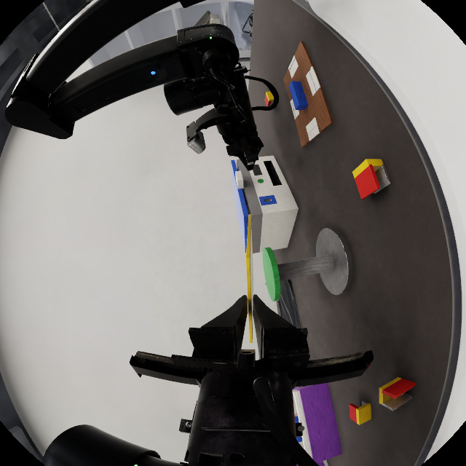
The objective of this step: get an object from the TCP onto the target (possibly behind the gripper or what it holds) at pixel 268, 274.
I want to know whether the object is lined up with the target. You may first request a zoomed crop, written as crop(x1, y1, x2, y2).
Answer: crop(140, 200, 320, 380)
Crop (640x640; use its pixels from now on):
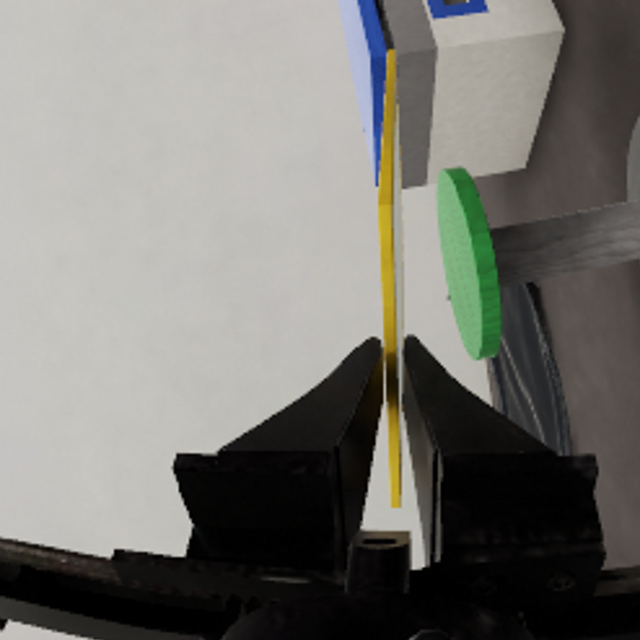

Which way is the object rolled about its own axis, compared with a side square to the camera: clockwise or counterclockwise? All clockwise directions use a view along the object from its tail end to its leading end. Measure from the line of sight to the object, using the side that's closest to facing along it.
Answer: Clockwise

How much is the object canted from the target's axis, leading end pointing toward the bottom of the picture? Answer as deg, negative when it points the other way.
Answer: 8

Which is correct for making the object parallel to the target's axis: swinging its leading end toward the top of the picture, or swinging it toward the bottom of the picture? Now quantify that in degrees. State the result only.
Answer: Up, 8 degrees

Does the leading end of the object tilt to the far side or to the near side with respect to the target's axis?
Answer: Near side

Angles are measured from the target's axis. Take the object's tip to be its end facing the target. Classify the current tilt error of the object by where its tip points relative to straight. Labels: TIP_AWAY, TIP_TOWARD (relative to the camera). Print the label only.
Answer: TIP_TOWARD

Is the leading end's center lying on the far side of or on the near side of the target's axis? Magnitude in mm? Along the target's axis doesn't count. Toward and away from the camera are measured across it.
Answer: Can't tell exactly from this view: probably between 20.0 mm to the near side and 5.0 mm to the far side. A closer look or another angle would help.

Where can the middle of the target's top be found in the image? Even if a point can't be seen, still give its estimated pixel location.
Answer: (457, 265)

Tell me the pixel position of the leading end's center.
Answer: (400, 250)

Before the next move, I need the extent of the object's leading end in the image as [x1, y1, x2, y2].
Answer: [391, 49, 404, 508]

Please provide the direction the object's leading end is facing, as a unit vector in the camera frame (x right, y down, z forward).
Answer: [0.99, -0.04, -0.11]

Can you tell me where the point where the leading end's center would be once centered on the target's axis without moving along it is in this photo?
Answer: (400, 275)

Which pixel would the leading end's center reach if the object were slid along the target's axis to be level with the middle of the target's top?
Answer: (460, 239)

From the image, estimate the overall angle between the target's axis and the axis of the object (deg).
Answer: 10 degrees
